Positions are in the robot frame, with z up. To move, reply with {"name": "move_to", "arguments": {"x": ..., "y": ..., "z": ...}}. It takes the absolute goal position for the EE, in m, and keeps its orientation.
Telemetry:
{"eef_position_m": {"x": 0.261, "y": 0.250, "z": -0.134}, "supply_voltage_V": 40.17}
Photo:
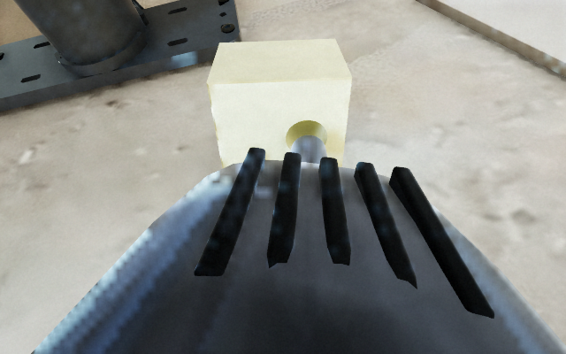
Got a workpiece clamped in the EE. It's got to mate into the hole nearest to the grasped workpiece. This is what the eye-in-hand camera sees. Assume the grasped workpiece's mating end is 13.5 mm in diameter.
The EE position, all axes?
{"x": 0.261, "y": 0.250, "z": -0.134}
